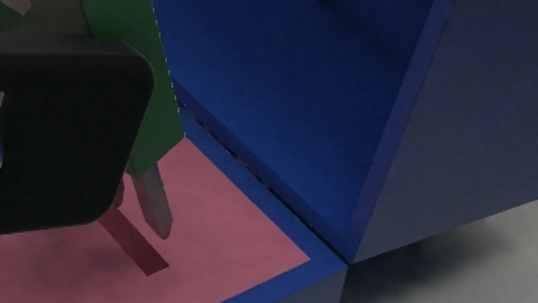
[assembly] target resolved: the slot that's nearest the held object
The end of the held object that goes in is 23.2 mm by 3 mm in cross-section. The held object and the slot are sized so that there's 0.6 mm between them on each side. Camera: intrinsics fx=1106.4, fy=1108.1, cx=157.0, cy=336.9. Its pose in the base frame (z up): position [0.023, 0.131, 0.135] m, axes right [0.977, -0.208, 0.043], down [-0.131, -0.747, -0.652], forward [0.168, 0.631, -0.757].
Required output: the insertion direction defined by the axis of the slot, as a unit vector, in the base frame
[0.00, 0.00, -1.00]
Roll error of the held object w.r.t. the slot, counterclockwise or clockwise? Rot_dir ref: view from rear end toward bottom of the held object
Counterclockwise
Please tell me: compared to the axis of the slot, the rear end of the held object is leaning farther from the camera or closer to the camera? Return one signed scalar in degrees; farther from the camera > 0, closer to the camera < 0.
-8
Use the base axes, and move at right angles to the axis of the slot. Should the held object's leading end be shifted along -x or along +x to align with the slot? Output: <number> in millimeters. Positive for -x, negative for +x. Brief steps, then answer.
Move right ≈ -0.6 mm, along [0.98, -0.20, 0.00]
Move farther from the camera ≈ -0.1 mm, along [0.20, 0.98, 0.00]
x: -0.6 × 0.98 + -0.1 × 0.2 = -0.6 mm
Answer: 0.6
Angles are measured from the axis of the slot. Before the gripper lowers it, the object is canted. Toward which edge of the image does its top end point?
Left
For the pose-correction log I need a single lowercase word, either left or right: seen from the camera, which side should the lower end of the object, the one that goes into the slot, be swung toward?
left
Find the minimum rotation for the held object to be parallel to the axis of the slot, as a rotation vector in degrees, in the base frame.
[-5, 15, 0]
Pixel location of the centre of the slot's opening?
(113, 220)
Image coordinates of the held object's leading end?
(117, 204)
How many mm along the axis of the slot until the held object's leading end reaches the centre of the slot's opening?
3.2 mm
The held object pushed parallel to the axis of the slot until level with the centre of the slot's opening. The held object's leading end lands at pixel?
(117, 220)
